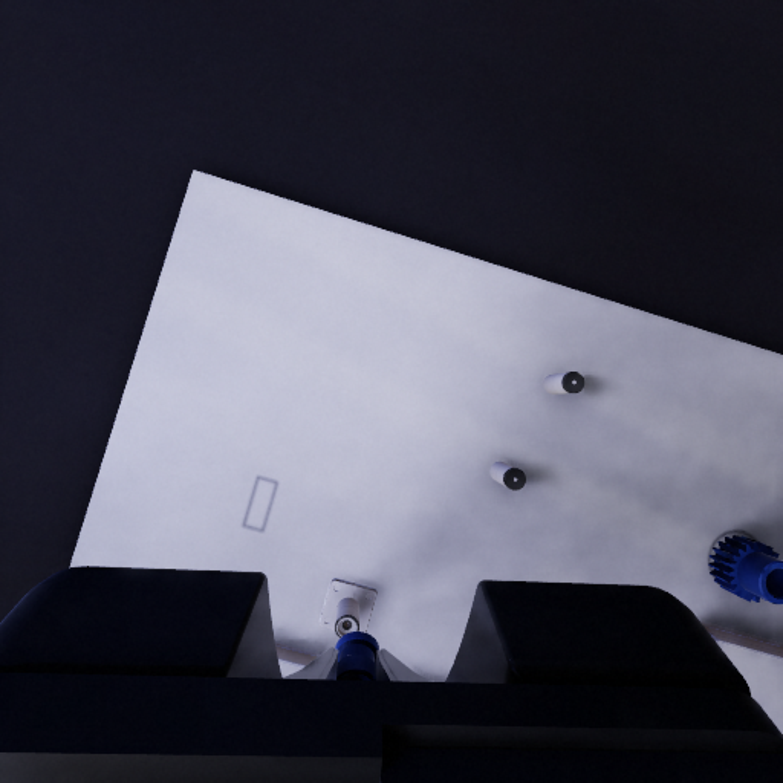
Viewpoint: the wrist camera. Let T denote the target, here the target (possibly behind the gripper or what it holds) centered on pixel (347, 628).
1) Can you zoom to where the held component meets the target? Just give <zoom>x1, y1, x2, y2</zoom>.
<zoom>280, 570, 440, 730</zoom>
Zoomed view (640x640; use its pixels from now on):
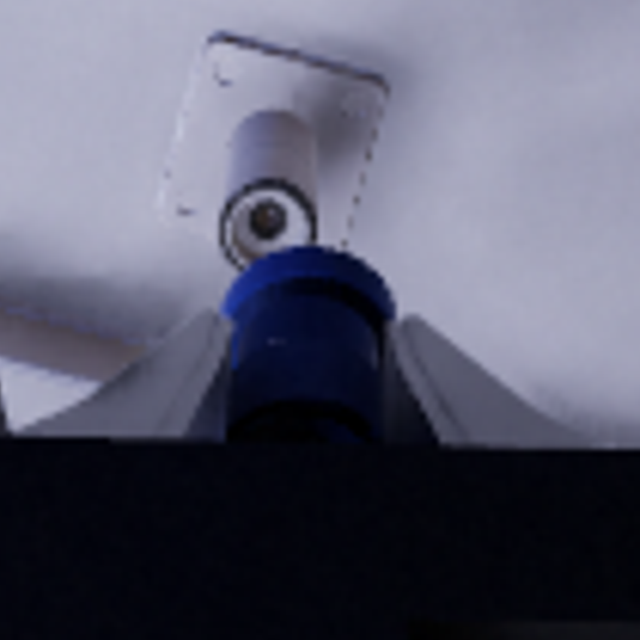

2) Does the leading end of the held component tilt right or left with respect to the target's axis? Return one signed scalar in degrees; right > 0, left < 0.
1

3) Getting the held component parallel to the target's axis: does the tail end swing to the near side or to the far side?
near side

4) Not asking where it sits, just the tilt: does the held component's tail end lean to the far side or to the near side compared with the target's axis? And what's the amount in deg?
far side, 15°

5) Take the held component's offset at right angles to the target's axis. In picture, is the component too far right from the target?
Yes

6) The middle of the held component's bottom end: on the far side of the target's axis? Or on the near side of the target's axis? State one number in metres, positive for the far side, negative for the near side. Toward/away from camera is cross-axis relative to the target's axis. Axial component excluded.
0.0004
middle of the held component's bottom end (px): (308, 316)
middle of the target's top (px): (267, 232)
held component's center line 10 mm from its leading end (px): (304, 422)
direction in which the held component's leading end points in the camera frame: [-0.04, -0.25, 0.97]
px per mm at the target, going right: 11.8
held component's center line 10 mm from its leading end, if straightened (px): (307, 388)
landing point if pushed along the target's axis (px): (309, 237)
